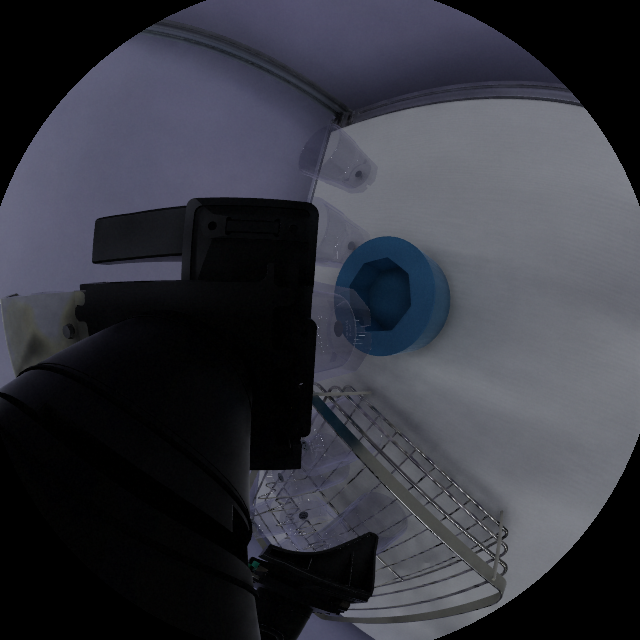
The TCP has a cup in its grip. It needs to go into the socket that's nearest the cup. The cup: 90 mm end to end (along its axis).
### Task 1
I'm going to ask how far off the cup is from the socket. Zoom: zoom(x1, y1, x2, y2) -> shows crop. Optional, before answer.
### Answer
zoom(270, 180, 530, 440)
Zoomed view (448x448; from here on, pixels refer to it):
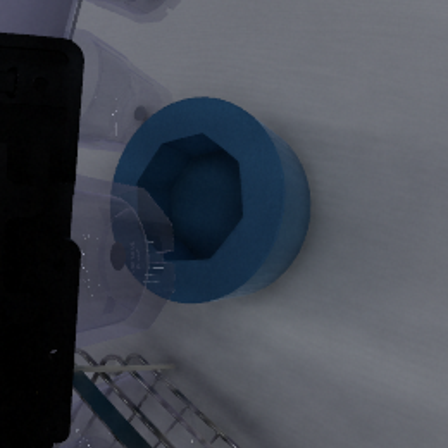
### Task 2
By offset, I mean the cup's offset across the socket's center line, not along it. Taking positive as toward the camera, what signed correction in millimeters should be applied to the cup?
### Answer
-14.1 mm
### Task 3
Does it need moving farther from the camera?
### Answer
Yes.
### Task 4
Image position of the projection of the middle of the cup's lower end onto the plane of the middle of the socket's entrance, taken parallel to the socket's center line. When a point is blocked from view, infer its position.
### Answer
(198, 260)
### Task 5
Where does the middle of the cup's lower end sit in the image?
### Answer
(131, 259)
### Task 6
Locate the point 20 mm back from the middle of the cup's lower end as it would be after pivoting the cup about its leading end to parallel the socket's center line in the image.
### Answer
(99, 259)
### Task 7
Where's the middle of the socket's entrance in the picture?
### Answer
(185, 197)
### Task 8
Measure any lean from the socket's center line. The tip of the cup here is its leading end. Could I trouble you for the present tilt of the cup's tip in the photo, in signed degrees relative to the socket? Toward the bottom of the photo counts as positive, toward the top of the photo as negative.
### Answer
-4°
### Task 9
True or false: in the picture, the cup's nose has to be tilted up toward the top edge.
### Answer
False
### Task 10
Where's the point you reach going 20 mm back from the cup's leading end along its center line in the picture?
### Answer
(92, 260)
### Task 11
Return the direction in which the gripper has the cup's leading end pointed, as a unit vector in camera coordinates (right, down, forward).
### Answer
[0.89, 0.00, 0.46]
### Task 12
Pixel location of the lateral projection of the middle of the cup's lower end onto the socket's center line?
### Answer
(117, 182)
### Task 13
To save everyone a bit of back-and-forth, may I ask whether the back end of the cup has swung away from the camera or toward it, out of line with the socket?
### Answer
Away
